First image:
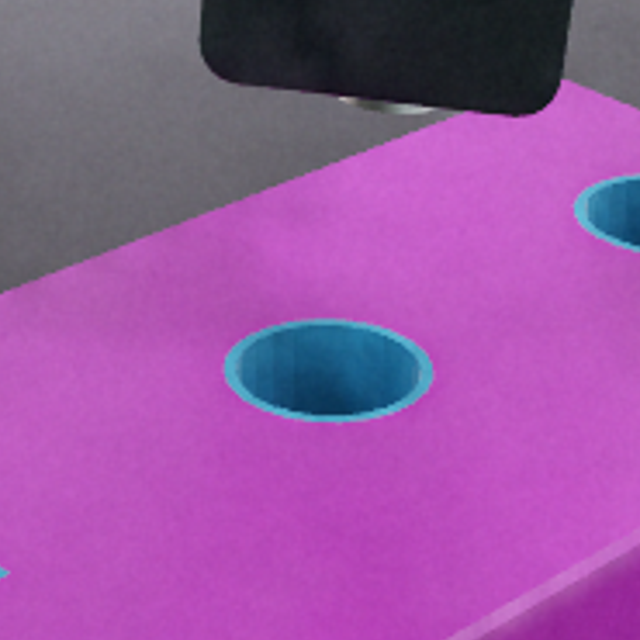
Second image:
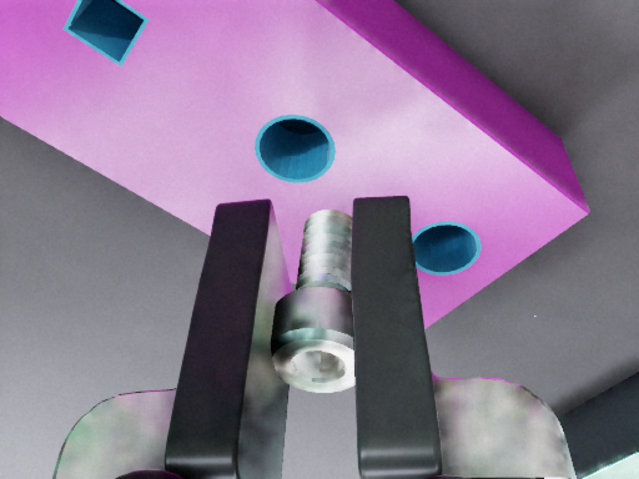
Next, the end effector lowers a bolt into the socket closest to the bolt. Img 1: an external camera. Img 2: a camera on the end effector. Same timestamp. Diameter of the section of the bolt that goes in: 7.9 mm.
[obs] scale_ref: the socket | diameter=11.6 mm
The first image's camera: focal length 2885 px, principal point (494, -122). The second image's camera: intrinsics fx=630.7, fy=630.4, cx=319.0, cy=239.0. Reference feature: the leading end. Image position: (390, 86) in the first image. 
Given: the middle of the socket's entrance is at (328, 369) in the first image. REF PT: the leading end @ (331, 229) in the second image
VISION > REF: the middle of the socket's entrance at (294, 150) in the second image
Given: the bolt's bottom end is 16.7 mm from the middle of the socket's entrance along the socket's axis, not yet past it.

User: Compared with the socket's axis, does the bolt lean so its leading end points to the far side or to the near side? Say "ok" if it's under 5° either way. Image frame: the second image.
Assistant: ok

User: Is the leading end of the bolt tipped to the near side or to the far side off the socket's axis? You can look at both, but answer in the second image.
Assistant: near side

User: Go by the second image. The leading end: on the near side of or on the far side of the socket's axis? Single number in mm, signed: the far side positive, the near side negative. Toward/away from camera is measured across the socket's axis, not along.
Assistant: 1.6

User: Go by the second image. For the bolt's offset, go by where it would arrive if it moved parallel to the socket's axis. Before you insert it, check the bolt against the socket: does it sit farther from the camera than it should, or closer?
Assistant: Farther

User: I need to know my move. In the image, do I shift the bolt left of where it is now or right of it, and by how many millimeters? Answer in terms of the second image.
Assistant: Left of it, 7.0 mm

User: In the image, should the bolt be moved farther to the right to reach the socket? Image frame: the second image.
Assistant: No

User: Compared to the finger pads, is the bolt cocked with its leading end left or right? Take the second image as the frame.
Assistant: right

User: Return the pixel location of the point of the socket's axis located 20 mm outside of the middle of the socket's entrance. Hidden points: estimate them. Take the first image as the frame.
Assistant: (339, 77)

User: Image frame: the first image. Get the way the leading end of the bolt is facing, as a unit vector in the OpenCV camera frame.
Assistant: [-0.11, 0.93, 0.35]

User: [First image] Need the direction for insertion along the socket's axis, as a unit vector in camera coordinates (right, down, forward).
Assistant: [-0.05, 0.94, 0.33]

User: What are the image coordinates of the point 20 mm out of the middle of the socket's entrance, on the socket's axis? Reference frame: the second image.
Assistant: (281, 230)

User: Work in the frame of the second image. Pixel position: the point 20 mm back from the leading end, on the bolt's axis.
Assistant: (320, 342)

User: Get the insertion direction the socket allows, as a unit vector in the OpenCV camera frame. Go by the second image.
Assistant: [0.06, -0.66, 0.75]

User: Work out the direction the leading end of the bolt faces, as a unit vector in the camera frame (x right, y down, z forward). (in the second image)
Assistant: [0.08, -0.71, 0.70]

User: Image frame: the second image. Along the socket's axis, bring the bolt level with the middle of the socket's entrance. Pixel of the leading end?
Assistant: (336, 163)

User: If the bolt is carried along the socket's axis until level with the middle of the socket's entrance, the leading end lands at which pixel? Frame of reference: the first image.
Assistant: (380, 322)

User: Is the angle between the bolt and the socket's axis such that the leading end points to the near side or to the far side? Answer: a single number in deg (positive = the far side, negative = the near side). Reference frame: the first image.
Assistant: 1.3

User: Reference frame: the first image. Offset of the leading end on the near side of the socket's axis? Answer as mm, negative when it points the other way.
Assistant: -6.5

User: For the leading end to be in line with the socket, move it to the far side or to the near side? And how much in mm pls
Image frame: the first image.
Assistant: near side, 6.5 mm
